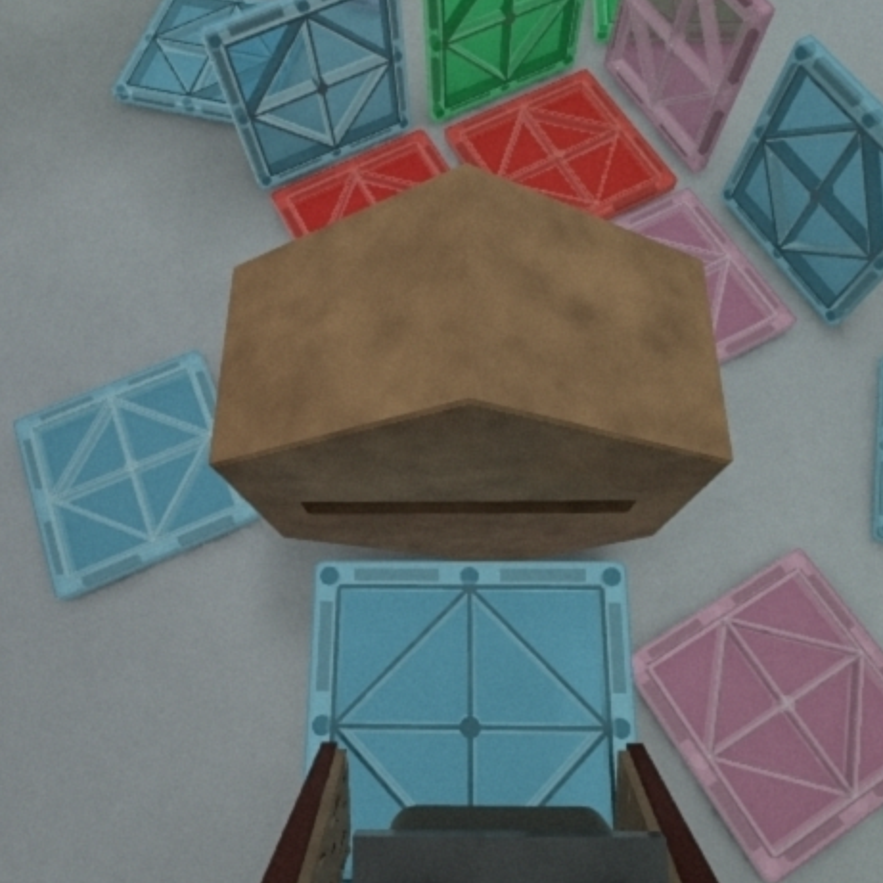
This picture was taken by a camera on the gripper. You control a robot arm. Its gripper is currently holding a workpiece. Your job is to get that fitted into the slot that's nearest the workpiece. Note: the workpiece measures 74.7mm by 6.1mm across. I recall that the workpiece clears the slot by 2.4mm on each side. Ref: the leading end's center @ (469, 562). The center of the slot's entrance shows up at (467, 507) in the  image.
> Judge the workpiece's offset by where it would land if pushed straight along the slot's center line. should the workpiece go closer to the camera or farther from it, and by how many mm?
closer to the camera, 5 mm
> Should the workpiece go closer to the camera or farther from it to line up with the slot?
Closer
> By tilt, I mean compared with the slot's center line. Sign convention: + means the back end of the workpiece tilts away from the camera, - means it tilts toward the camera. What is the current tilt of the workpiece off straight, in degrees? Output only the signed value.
+5
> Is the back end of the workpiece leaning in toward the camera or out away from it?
away
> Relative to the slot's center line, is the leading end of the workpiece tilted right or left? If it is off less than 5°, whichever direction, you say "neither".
neither
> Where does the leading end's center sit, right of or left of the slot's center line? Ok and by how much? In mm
0 mm
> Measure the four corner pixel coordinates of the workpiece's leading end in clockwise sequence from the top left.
(317, 560), (623, 561), (618, 564), (322, 563)
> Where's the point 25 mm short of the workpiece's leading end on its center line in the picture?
(469, 669)
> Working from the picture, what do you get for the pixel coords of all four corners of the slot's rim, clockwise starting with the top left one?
(299, 501), (637, 500), (627, 513), (308, 514)
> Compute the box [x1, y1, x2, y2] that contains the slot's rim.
[299, 500, 637, 514]
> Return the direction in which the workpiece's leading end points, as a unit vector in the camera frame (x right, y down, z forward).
[0.01, -0.96, 0.27]
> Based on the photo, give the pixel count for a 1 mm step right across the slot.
4.1
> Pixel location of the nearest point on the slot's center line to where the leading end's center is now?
(467, 557)
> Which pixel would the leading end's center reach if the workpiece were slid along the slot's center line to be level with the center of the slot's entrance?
(468, 513)
